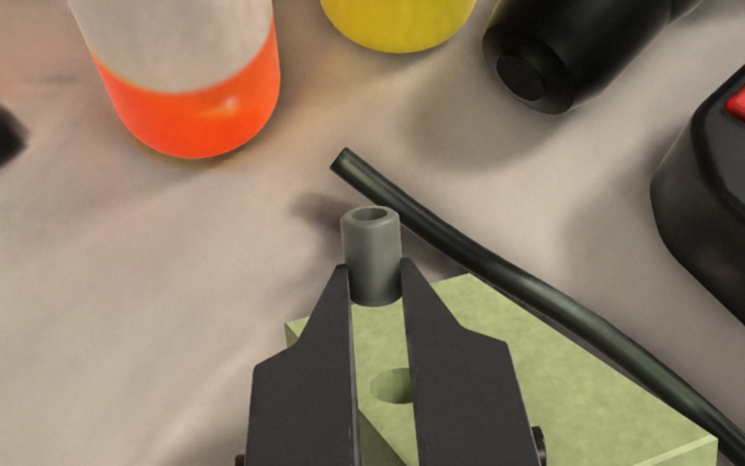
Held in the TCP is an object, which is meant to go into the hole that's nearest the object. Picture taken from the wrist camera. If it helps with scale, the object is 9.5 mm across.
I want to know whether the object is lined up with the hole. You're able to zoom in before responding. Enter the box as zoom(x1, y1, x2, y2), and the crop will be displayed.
zoom(150, 110, 500, 460)
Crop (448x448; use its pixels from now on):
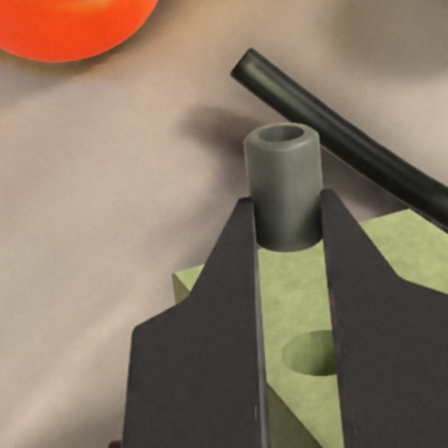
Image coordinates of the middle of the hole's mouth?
(324, 352)
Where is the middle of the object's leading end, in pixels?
(290, 238)
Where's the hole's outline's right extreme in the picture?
(367, 348)
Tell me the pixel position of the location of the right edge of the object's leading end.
(326, 235)
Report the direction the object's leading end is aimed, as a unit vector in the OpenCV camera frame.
[0.08, 0.93, 0.35]
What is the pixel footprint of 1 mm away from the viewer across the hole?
3.8
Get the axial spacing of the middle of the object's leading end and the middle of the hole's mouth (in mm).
18.7 mm
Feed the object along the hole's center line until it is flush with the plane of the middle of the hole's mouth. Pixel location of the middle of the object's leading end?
(300, 360)
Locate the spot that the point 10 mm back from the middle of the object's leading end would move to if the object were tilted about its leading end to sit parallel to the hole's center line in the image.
(284, 168)
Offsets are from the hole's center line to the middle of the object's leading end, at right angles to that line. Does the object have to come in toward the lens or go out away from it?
out
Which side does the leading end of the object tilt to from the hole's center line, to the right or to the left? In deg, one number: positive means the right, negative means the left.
0.3
